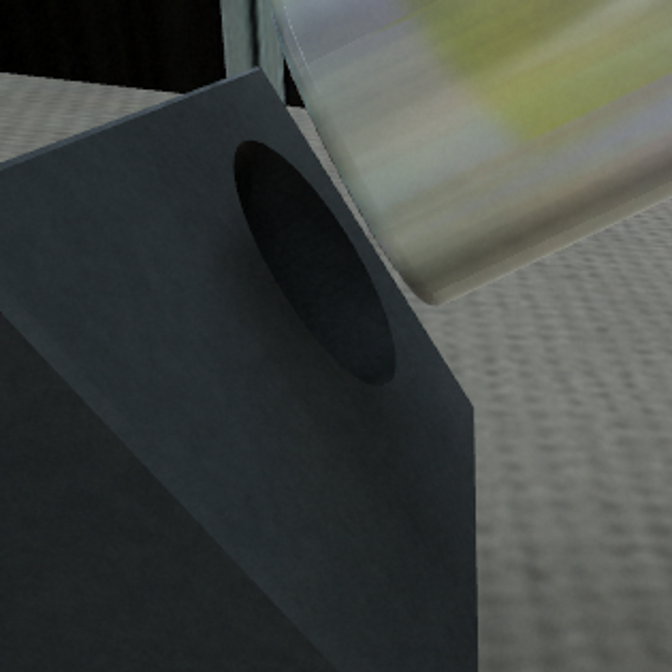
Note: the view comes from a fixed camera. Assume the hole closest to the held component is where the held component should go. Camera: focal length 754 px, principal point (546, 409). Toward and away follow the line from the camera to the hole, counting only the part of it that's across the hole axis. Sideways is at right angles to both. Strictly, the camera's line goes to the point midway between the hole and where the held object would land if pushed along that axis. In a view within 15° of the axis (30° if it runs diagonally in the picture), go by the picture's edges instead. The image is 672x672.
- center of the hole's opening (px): (324, 266)
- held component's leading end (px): (354, 164)
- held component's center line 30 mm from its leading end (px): (587, 52)
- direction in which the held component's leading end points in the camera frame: [-0.91, 0.42, 0.03]
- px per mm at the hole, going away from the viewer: 2.1
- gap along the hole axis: 15.3 mm
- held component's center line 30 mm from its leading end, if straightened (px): (586, 38)
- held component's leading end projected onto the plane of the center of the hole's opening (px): (244, 223)
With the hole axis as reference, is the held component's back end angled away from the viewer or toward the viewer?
away
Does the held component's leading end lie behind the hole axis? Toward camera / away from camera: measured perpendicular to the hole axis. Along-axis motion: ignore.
no
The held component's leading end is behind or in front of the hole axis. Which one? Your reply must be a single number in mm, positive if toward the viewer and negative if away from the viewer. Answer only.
17.9
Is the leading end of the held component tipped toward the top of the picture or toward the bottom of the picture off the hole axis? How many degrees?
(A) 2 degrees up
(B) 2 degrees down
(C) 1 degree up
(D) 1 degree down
A
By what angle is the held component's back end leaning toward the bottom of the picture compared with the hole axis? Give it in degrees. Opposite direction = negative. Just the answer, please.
2
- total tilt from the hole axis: 6 degrees
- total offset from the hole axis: 20.2 mm
